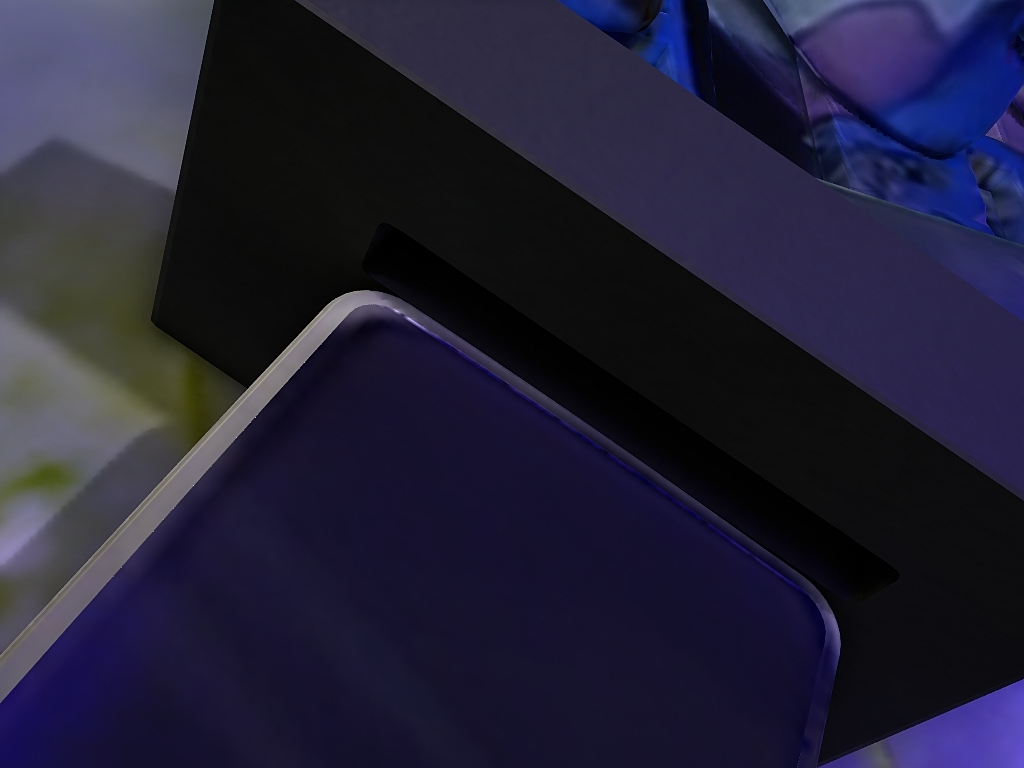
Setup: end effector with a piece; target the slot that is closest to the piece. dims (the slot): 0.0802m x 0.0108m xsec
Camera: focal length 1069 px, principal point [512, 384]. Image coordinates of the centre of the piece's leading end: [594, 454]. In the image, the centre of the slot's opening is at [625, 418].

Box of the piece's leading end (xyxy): [367, 283, 828, 615]
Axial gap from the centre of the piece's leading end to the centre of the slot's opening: 1.8 mm
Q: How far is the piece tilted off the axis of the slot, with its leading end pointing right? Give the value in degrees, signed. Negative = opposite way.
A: -1
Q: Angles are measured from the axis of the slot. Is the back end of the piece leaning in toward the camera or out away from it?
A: toward
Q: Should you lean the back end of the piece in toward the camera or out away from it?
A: away
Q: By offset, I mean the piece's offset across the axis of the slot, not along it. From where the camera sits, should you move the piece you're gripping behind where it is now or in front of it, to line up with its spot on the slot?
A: In front
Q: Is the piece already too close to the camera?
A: No
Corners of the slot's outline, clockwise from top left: [381, 216], [905, 575], [853, 606], [359, 269]
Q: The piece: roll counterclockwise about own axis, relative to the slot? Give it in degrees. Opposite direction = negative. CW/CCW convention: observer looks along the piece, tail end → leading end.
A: -1
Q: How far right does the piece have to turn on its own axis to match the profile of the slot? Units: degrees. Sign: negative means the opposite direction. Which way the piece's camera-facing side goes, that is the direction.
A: -1
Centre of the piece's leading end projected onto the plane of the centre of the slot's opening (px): [599, 445]
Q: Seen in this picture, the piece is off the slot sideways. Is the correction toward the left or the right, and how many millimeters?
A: Toward the right, 1.3 mm
